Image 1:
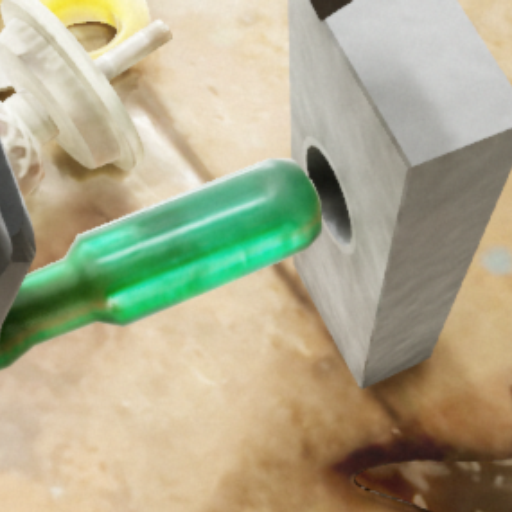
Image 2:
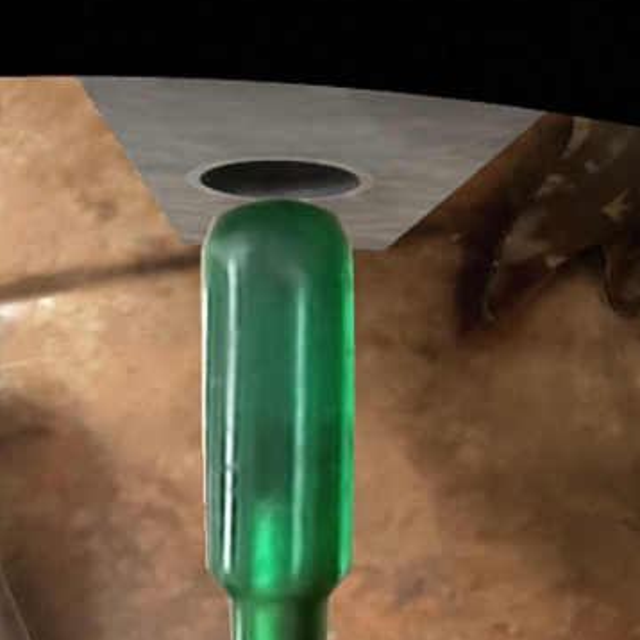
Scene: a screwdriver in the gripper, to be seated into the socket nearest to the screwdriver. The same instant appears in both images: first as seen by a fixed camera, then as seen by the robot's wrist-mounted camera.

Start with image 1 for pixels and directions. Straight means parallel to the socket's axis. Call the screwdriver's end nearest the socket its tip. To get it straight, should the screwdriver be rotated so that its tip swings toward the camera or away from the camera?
Toward the camera
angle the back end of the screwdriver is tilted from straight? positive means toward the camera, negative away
+2°
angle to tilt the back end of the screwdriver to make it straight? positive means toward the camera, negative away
-2°
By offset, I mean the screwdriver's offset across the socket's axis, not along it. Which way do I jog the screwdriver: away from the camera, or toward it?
away
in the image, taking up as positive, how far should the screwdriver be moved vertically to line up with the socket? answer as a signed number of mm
-2 mm
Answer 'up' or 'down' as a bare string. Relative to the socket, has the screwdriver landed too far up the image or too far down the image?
up
